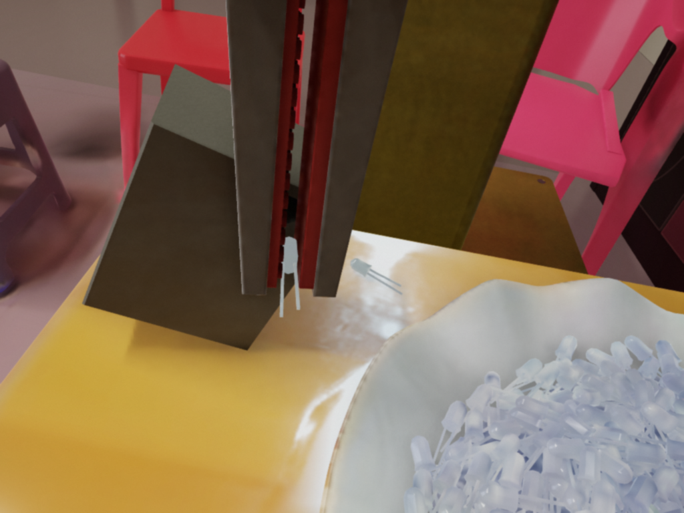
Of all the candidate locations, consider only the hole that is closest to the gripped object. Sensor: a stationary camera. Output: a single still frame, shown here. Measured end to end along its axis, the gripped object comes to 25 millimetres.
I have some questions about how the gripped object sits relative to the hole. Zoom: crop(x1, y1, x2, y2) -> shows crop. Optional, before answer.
crop(150, 130, 400, 380)
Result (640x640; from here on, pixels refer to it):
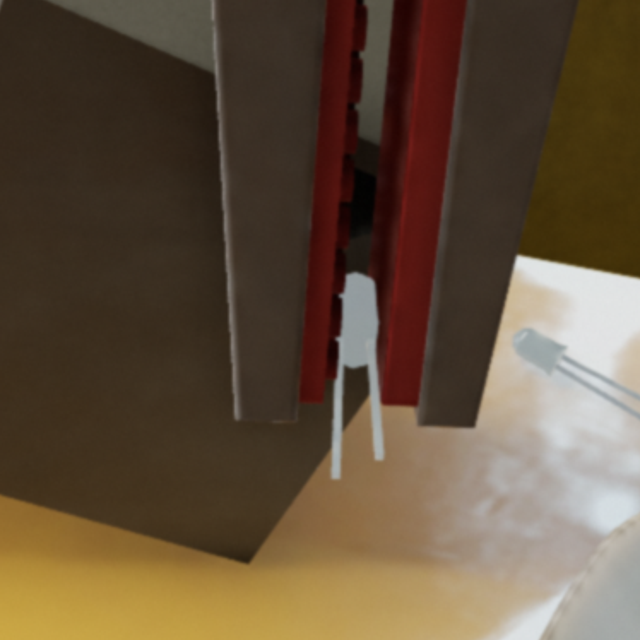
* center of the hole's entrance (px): (350, 204)
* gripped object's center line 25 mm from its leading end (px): (356, 473)
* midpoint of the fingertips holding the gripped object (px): (354, 322)
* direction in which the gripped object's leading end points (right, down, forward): [-0.09, -0.58, 0.81]
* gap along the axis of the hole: 21.1 mm
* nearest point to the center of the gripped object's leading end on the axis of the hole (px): (352, 338)
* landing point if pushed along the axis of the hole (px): (352, 153)
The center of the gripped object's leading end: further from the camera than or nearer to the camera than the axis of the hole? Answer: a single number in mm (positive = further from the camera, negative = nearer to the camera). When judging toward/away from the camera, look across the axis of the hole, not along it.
-6.4
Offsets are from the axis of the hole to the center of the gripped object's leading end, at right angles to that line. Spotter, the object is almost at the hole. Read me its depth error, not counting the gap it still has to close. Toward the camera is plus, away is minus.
+6.4 mm
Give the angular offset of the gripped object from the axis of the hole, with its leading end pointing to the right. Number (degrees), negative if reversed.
0.3
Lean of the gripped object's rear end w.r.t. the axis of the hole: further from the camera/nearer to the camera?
nearer
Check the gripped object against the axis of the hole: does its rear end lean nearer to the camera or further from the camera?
nearer
